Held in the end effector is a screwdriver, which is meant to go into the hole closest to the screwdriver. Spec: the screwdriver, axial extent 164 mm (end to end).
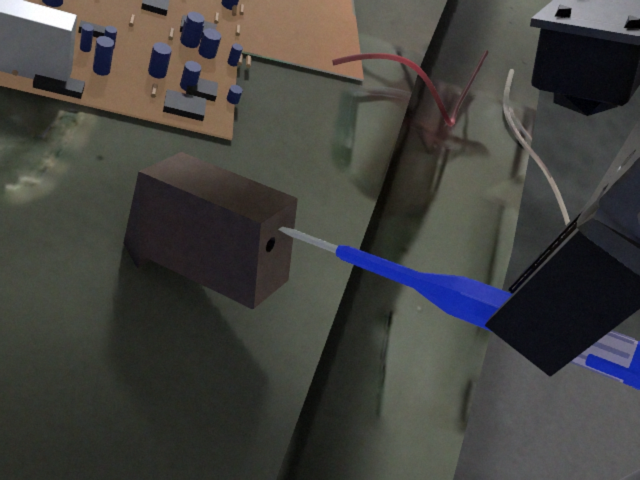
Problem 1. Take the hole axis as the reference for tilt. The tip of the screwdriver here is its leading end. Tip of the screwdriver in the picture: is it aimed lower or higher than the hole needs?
lower

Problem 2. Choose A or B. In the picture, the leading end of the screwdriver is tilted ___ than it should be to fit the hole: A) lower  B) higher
A

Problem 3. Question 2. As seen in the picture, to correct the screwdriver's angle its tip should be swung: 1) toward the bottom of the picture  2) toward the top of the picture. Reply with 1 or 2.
2

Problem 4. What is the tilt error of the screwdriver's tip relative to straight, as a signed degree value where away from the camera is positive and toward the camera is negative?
+2°

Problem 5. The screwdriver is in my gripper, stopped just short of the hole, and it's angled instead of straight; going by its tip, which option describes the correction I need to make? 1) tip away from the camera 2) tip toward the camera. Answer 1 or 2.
2

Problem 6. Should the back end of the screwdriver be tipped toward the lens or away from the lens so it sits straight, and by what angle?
Away from the lens, 2°

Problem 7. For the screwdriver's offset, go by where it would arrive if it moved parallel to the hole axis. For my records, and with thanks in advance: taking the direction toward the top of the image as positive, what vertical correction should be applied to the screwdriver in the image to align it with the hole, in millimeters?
-7.7 mm
